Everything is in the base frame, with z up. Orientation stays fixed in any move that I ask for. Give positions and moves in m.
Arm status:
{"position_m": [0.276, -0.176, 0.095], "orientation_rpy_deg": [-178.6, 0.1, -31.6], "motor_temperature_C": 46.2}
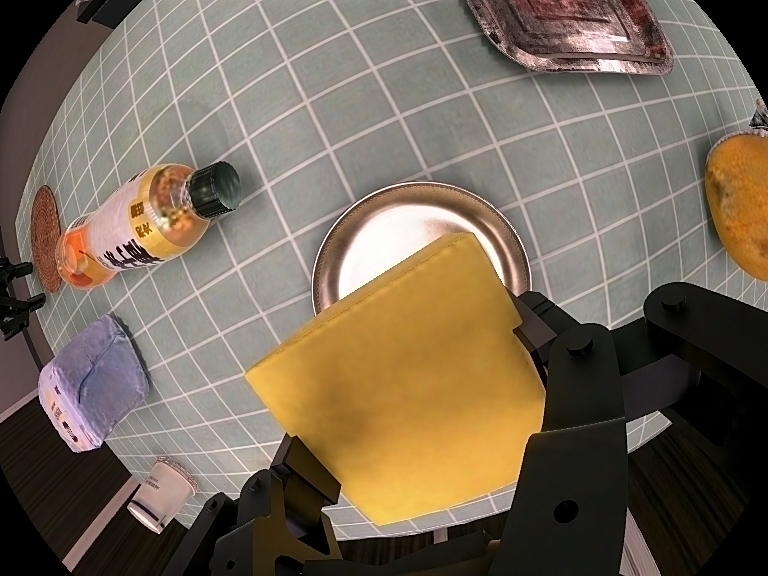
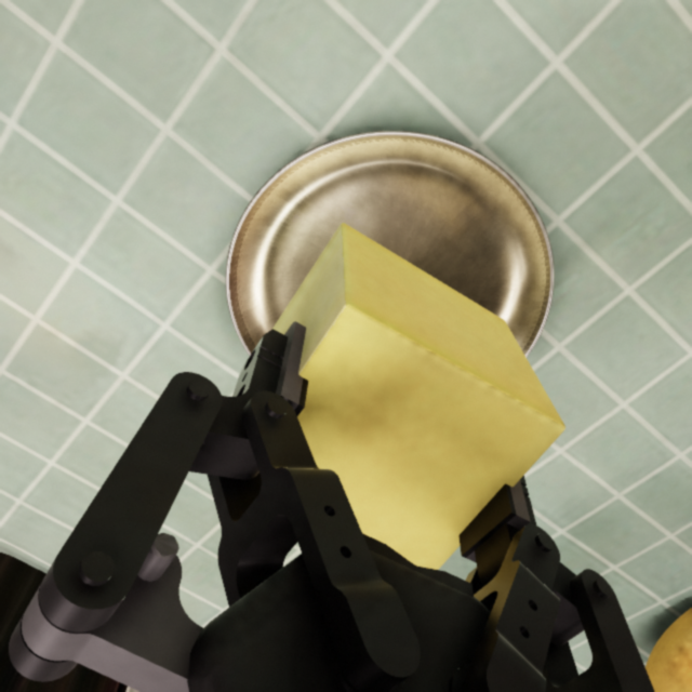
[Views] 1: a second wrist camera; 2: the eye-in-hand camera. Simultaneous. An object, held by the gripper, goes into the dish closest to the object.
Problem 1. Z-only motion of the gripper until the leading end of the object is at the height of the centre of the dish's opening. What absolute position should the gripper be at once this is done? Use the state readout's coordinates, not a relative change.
[0.276, -0.176, 0.055]
